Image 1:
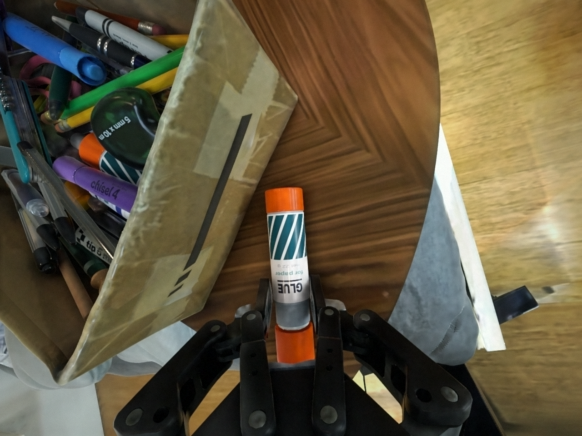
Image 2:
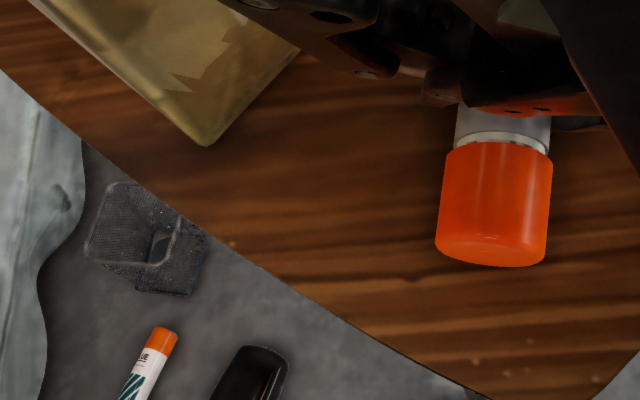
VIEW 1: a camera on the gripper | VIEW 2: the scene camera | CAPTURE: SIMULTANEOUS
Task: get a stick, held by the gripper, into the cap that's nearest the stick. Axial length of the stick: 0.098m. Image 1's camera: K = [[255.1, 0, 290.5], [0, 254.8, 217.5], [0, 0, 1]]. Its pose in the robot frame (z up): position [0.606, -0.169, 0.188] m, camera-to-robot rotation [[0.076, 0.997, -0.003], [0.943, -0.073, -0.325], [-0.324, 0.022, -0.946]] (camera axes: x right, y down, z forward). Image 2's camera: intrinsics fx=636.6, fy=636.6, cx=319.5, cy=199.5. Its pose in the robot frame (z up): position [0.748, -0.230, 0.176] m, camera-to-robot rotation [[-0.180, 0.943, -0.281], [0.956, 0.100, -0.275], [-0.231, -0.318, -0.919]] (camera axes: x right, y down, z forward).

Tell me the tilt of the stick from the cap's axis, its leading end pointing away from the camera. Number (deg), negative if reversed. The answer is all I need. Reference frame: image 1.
-1
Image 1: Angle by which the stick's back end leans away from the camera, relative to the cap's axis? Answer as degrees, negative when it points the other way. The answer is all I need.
1
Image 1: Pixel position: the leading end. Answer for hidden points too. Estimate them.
(293, 324)
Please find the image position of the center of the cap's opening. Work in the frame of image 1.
(293, 325)
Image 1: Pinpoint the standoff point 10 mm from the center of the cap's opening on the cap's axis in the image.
(292, 311)
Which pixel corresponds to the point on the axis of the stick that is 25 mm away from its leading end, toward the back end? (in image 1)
(291, 290)
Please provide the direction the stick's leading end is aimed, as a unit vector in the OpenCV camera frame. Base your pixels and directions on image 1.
[0.08, 1.00, -0.01]
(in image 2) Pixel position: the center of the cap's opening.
(498, 162)
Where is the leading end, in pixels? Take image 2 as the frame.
(498, 161)
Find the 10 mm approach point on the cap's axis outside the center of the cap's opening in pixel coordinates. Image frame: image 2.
(501, 128)
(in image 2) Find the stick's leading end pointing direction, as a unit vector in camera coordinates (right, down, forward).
[-0.18, 0.94, -0.29]
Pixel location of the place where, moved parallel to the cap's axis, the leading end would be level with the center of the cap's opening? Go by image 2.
(498, 162)
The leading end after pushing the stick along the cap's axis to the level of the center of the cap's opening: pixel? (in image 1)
(293, 325)
